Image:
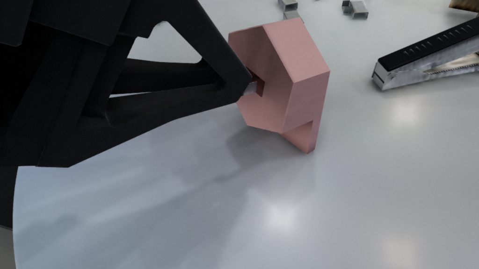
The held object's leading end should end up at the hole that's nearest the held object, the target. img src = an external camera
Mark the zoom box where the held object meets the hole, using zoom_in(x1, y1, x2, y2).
zoom_in(200, 20, 300, 120)
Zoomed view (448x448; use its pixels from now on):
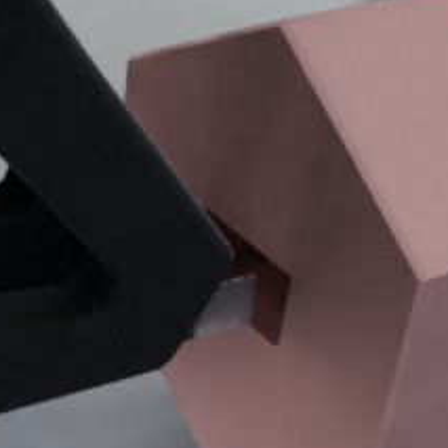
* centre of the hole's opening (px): (240, 276)
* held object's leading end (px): (220, 278)
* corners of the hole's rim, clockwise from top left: (203, 205), (291, 277), (277, 349), (194, 276)
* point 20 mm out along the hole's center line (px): (82, 325)
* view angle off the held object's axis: 59 degrees
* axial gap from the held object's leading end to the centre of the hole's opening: 2 mm
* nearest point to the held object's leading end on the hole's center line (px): (222, 282)
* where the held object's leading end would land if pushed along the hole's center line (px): (238, 272)
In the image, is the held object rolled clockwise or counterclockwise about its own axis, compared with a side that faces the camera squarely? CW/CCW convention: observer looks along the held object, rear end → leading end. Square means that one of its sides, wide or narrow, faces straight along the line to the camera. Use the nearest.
clockwise
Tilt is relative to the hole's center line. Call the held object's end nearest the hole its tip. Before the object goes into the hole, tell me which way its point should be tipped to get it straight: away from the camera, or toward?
Away
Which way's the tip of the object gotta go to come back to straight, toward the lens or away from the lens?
Away
